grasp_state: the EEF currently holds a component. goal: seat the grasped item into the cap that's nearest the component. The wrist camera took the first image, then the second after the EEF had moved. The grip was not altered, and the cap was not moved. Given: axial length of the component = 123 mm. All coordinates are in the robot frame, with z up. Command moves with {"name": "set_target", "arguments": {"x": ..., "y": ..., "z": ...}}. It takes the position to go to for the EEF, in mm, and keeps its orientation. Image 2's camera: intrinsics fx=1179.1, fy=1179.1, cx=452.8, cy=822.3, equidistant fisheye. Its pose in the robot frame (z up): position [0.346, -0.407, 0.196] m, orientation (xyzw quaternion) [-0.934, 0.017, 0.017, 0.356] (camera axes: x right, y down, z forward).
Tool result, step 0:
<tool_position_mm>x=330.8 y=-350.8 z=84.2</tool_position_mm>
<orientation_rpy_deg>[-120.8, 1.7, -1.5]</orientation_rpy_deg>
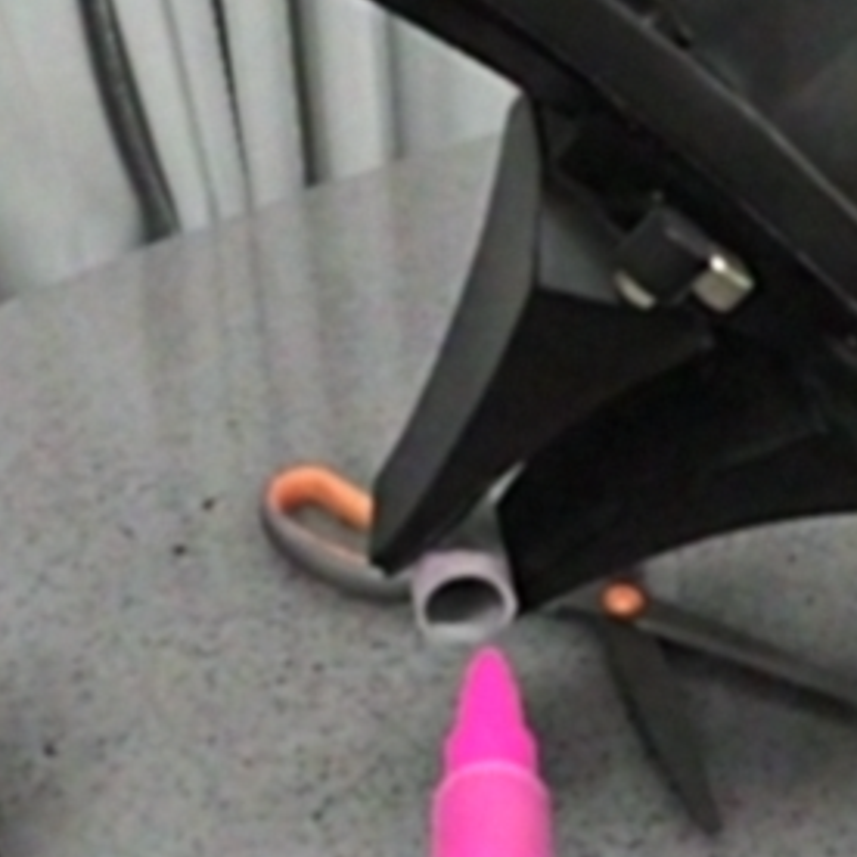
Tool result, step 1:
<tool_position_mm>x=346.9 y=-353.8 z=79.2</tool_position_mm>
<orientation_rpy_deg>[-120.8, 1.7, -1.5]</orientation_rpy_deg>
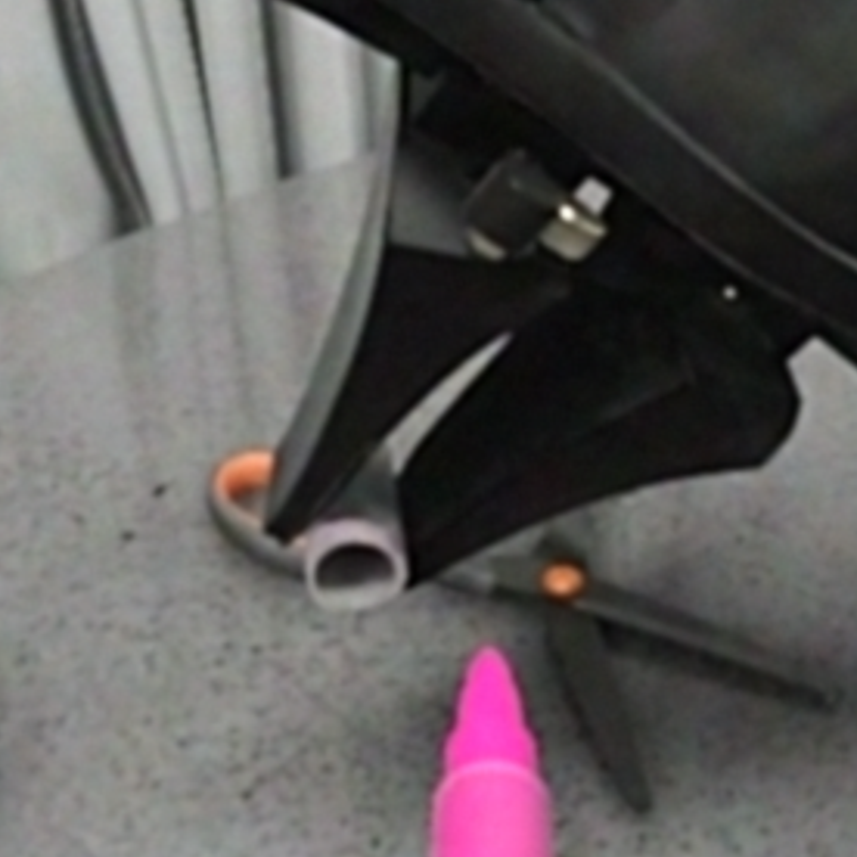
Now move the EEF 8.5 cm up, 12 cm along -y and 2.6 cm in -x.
{"name": "set_target", "arguments": {"x": 320.9, "y": -473.8, "z": 164.2}}
